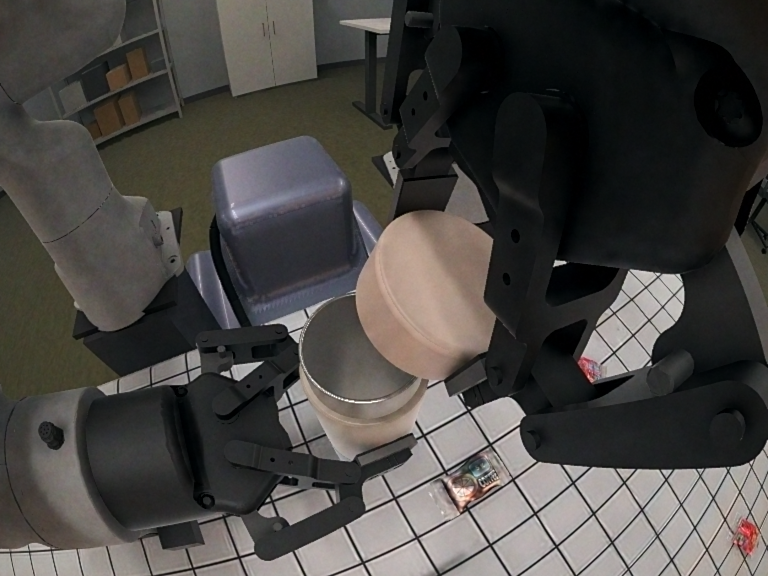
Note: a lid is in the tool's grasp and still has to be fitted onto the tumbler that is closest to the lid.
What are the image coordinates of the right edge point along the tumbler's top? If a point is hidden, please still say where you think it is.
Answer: (429, 347)
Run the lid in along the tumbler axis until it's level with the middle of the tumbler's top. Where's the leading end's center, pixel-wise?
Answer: (425, 322)
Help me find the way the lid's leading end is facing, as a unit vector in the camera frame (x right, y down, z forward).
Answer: [-0.34, 0.49, 0.80]
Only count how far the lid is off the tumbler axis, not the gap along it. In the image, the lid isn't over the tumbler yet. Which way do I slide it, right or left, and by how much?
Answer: Left, 26.5 mm
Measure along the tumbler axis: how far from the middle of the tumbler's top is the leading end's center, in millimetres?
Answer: 12.0 mm
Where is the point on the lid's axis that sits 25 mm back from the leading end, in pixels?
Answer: (459, 276)
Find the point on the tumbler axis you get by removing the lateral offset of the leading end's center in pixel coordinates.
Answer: (361, 326)
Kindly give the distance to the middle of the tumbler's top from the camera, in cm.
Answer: 14.6 cm
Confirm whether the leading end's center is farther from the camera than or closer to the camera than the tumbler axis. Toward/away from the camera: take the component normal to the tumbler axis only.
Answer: farther
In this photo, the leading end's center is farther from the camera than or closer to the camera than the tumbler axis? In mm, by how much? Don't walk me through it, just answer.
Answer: farther, 12.4 mm
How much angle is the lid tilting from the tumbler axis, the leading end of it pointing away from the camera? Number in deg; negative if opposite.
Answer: 6
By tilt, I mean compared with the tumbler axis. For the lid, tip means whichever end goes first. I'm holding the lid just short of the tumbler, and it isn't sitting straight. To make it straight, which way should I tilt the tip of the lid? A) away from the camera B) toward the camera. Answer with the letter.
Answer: B
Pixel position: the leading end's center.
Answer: (428, 307)
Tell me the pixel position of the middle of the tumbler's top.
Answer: (362, 341)
